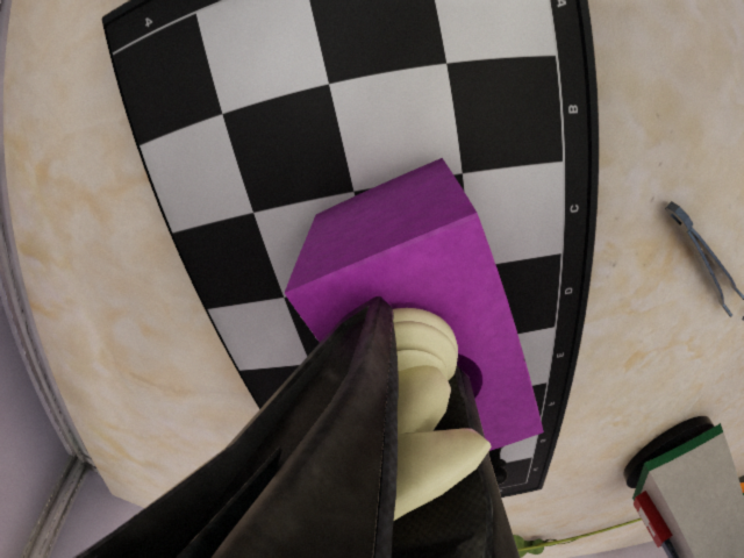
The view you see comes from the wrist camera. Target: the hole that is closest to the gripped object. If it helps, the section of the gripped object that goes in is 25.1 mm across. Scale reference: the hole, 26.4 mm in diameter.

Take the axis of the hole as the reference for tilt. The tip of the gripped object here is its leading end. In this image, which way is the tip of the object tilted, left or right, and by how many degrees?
Left, 2 degrees

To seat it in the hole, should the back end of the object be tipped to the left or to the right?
left

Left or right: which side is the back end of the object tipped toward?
Right

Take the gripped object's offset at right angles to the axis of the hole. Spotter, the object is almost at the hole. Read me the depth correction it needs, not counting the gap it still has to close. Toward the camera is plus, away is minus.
-17 mm

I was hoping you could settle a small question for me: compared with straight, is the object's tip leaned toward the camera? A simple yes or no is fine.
No

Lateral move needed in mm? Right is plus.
7 mm
